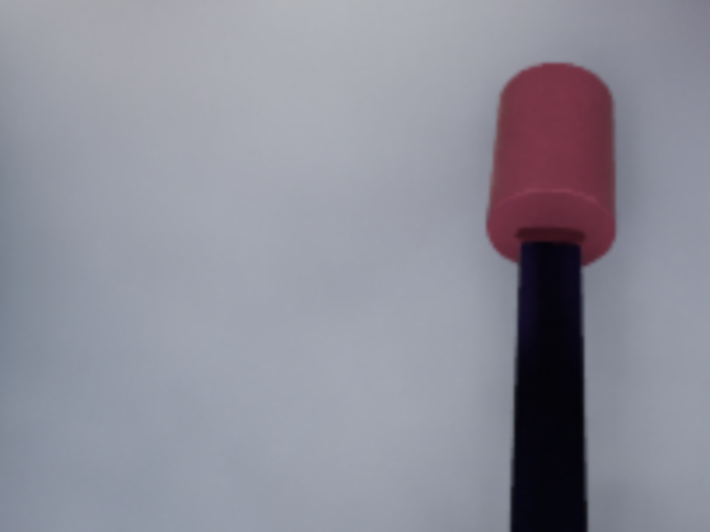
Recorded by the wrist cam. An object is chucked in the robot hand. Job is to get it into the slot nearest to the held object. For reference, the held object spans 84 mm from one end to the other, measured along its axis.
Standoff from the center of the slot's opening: 4.6 mm
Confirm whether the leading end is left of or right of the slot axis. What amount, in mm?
0.1 mm right
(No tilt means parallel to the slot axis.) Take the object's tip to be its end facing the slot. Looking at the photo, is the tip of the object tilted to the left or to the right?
To the left.
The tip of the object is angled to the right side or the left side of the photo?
It is angled to the left side.
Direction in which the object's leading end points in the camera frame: [0.02, -0.81, 0.58]
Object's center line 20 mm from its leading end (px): [550, 347]
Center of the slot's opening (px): [550, 233]
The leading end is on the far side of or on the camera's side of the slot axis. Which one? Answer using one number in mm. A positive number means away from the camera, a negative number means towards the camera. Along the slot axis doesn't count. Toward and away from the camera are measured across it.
-2.8
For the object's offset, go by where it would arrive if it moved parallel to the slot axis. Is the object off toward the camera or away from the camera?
toward the camera
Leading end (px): [550, 244]
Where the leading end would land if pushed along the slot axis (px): [551, 223]
